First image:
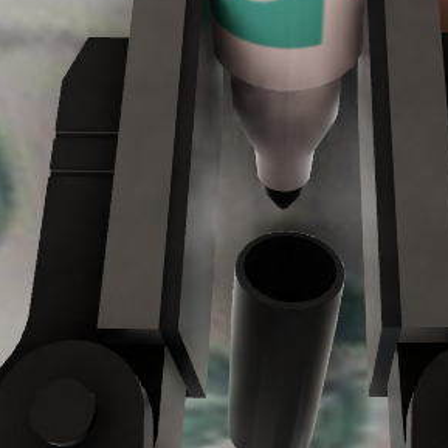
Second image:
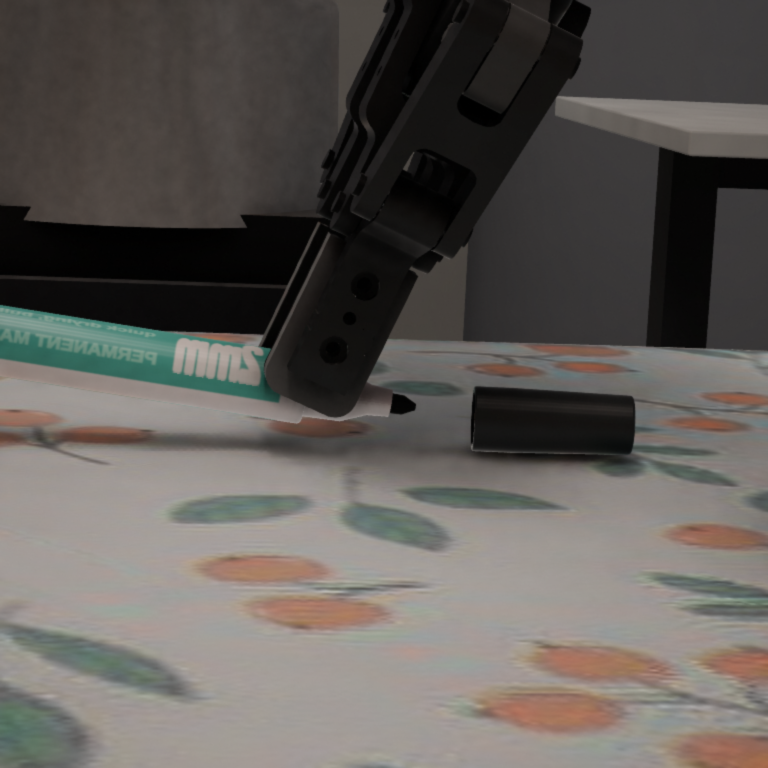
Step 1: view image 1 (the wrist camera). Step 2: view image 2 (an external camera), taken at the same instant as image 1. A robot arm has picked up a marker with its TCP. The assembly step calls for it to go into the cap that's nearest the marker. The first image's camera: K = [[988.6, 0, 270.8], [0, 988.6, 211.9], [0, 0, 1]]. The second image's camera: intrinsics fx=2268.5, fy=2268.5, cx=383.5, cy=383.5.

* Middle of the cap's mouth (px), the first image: (290, 267)
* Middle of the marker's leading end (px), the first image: (283, 204)
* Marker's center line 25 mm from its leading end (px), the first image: (286, 51)
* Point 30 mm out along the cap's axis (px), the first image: (312, 88)
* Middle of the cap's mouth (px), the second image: (473, 418)
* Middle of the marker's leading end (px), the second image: (415, 407)
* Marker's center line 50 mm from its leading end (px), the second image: (202, 373)
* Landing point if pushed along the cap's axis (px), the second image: (474, 409)
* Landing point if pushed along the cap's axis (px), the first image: (274, 279)
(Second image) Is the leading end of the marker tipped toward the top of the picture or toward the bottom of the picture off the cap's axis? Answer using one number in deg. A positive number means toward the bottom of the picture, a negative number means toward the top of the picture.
6.5
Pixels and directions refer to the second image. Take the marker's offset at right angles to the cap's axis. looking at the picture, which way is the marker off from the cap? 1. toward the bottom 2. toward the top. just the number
2
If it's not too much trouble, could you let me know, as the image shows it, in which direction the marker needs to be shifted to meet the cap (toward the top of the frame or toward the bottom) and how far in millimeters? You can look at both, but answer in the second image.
Toward the bottom of the frame, 2 mm
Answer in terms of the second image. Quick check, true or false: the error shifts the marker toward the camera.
True
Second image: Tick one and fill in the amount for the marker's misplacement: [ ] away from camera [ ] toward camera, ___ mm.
Toward camera, 2 mm
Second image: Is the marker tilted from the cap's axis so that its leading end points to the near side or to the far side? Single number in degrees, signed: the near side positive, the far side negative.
-5.1
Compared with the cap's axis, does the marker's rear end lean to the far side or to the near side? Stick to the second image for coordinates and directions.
Near side
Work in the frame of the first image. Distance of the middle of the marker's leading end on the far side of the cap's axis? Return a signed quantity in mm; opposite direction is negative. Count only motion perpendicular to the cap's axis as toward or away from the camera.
-3
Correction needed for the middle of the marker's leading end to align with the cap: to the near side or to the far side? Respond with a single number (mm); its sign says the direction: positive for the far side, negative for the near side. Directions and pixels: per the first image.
3
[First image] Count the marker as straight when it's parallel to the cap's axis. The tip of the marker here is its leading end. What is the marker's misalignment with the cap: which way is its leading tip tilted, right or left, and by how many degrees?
Right, 3.3 degrees
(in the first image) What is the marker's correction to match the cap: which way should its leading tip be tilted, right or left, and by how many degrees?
Left, 3.3 degrees
